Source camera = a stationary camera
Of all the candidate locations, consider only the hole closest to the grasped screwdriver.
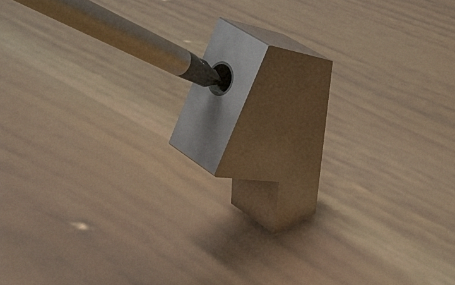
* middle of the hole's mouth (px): x=220, y=78
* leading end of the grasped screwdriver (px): x=218, y=80
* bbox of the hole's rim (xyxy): [209, 63, 231, 93]
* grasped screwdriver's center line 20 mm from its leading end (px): x=161, y=53
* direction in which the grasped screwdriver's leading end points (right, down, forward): [0.57, 0.17, 0.80]
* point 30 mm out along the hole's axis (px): x=121, y=59
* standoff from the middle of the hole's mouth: 0.2 mm
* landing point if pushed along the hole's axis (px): x=218, y=80
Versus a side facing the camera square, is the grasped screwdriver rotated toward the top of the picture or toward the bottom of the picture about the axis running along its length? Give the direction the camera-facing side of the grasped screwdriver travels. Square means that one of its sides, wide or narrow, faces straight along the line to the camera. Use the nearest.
down
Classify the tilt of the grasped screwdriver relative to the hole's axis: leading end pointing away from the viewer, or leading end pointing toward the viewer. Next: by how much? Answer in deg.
3 degrees away
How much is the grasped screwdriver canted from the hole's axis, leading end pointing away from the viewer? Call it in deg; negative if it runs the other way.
3
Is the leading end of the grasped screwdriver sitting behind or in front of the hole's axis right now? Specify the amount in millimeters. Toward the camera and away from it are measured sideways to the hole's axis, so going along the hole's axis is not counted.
0.4 mm behind
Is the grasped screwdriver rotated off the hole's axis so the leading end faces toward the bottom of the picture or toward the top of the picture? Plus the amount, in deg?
9 degrees down
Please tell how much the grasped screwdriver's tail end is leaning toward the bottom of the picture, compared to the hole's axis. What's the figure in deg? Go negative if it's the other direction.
-9
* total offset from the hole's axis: 0.6 mm
